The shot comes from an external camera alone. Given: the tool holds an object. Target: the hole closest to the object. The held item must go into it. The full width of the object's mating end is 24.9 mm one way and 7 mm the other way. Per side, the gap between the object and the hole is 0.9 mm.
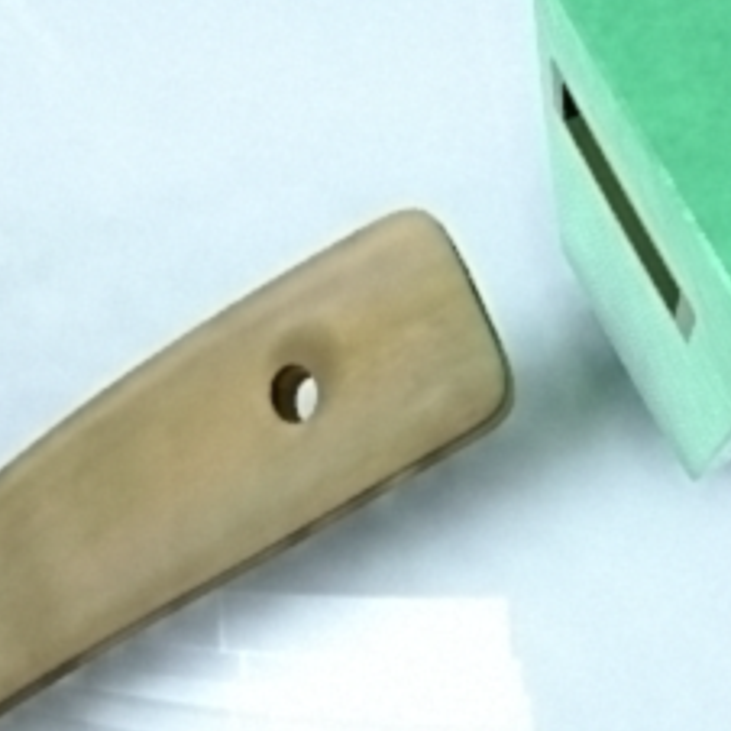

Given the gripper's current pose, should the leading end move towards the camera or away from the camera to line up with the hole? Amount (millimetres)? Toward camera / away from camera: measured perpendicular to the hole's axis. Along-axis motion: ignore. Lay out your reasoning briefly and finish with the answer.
Leading end at (480, 298), hole at (615, 196)
Gap along the axis ≈ 16.8 mm
Pushed straight in, it lands at (619, 228)
Its miss has a component of 9.4 px away from the camera
Scale that way ≈ 1.94 px/mm
Offset = 9.4 / 1.94 = 4.8 mm
So: towards, 4.8 mm
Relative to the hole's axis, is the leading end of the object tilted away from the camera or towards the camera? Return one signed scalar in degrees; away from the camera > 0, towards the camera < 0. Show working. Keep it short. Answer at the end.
If it were straight, the object would be seen about 90° from end-on
It's seen about 92° from end-on
Its rear end leans 92 - 90 = 2° away from the camera, so its leading end points towards the camera
So: -2
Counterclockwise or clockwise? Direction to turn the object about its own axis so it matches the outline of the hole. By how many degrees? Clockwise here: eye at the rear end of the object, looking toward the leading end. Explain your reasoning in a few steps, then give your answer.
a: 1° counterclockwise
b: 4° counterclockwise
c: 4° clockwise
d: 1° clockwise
Across its leading end, its midline runs from (442, 213) to (523, 388)
Matched to the hole, that would run from (444, 216) to (522, 386)
So it's rolled about 4° clockwise
So: b
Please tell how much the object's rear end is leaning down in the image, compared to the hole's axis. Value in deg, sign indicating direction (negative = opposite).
0
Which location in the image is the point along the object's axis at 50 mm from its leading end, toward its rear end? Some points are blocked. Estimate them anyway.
(119, 511)
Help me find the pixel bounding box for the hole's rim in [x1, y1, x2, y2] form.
[561, 77, 681, 319]
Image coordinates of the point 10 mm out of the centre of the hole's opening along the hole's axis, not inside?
(527, 239)
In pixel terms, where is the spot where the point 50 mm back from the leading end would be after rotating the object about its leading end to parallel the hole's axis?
(114, 517)
